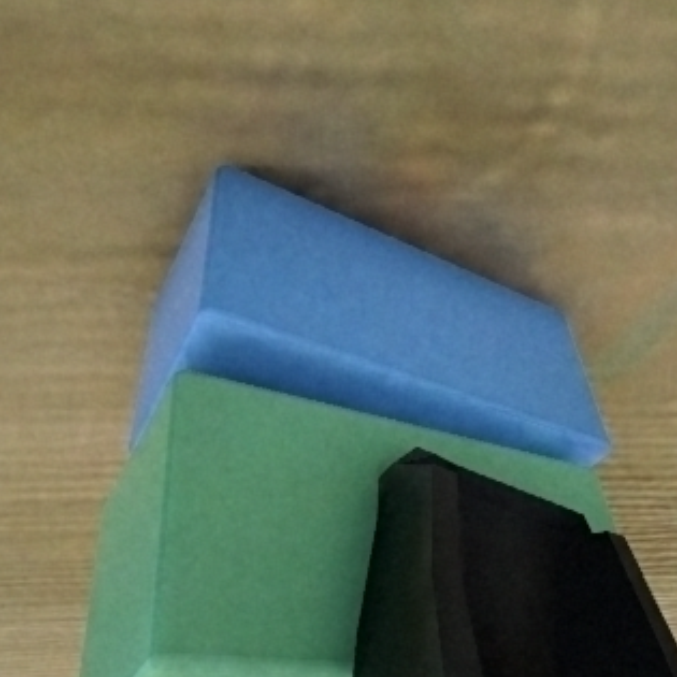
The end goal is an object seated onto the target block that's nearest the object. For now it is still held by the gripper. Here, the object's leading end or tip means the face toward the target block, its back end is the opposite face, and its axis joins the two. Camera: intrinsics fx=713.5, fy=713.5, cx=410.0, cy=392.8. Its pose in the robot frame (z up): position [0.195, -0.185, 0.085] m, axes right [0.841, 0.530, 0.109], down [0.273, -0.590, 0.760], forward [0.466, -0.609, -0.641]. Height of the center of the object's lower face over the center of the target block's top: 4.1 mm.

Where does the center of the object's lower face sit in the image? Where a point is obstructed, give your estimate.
(362, 485)
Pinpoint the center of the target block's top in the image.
(383, 456)
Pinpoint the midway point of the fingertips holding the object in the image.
(404, 557)
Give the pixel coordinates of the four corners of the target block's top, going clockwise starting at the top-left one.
(200, 310), (618, 450), (494, 545), (120, 462)
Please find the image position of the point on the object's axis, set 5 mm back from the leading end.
(366, 519)
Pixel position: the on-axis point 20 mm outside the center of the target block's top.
(397, 596)
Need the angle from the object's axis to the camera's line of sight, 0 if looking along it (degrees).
59.5°
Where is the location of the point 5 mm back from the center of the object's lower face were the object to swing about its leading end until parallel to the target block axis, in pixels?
(364, 518)
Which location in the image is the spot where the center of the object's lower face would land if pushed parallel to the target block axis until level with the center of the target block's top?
(360, 459)
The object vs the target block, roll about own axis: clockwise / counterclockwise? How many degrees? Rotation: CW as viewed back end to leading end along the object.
Counterclockwise, 1.1°
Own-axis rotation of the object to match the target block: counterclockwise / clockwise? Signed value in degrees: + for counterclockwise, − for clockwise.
-1.1
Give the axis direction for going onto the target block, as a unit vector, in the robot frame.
[0.00, 0.00, -1.00]
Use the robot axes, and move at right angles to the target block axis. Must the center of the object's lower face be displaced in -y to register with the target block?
No
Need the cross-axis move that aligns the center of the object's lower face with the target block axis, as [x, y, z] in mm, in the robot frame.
[2.4, 1.9, 0.0]
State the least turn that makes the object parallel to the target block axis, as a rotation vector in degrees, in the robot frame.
[-1, -3, 0]
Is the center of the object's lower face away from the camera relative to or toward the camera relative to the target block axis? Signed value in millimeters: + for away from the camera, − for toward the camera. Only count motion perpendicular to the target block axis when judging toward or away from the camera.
0.3
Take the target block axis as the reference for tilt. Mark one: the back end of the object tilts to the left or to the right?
right
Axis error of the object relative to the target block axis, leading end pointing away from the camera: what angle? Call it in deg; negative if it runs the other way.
-2.5
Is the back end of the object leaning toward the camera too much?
No
